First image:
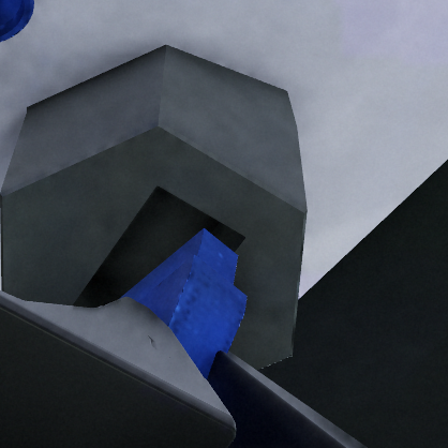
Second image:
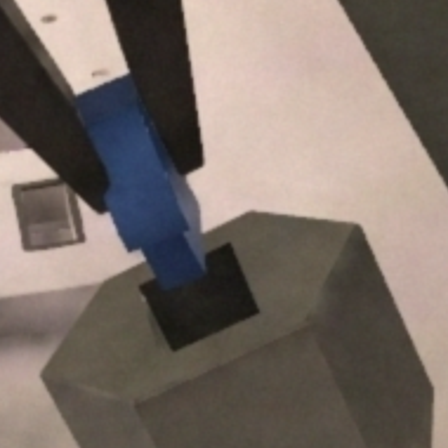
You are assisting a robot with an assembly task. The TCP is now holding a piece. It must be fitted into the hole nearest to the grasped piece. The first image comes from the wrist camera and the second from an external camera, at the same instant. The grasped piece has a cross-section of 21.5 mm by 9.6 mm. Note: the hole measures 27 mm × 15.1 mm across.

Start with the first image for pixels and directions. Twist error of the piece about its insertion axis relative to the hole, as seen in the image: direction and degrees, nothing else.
clockwise 10°
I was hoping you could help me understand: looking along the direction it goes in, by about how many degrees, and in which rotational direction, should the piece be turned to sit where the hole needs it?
10° counterclockwise
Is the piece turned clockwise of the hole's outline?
Yes.
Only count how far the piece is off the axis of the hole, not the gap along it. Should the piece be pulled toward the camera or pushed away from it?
pushed
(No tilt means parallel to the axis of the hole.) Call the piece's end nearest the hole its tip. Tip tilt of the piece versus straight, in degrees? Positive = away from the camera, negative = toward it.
-8°
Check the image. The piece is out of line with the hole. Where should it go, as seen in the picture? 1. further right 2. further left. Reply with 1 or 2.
2
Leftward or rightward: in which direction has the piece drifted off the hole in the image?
Rightward
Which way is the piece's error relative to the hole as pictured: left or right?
Right
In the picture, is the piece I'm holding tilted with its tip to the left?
No
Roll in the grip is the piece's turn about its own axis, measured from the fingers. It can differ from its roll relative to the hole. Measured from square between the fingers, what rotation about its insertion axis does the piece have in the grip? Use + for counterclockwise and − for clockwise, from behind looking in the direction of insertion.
-10°
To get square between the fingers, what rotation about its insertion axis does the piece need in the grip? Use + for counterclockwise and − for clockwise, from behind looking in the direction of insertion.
10°
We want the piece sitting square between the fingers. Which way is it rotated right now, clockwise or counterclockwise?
Right now it's rotated clockwise, by 10°.
